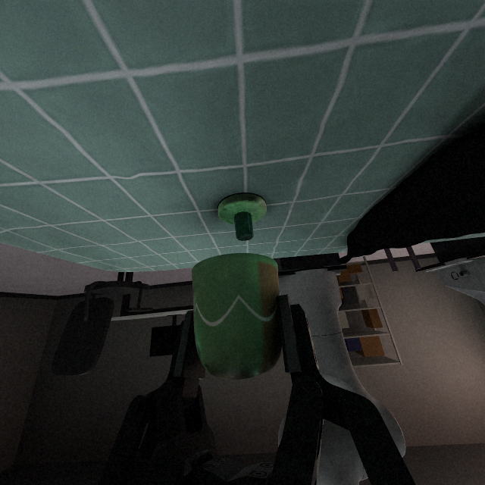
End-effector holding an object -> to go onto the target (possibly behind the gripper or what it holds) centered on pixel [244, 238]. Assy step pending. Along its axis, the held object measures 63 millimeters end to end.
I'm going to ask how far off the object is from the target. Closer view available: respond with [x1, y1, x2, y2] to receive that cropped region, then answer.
[190, 230, 320, 360]
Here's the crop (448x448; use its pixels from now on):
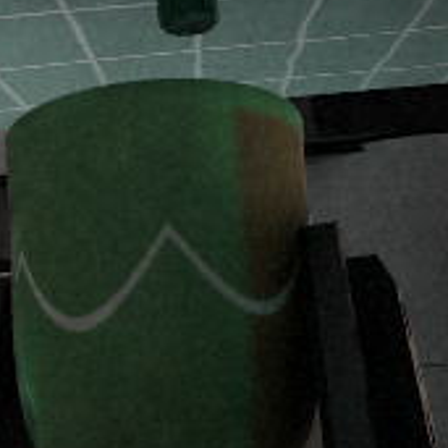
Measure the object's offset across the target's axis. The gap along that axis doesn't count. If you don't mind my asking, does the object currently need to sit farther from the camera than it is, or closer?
closer
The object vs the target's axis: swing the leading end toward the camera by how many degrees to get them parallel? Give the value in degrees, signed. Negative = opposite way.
6
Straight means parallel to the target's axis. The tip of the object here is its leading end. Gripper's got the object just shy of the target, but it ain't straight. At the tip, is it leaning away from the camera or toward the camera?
Away
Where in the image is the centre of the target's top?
(189, 27)
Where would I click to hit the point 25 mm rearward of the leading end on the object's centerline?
(164, 261)
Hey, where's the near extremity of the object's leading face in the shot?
(143, 77)
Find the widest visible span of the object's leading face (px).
297 px
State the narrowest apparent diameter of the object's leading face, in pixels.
98 px
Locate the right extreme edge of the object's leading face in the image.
(299, 122)
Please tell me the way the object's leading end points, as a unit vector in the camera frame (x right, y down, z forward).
[-0.09, -0.89, 0.45]
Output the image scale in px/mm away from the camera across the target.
1.8
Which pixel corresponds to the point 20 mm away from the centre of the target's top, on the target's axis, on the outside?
(198, 116)
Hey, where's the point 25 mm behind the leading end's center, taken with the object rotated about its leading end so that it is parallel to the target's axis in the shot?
(165, 262)
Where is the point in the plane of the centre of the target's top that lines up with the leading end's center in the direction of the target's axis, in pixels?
(147, 35)
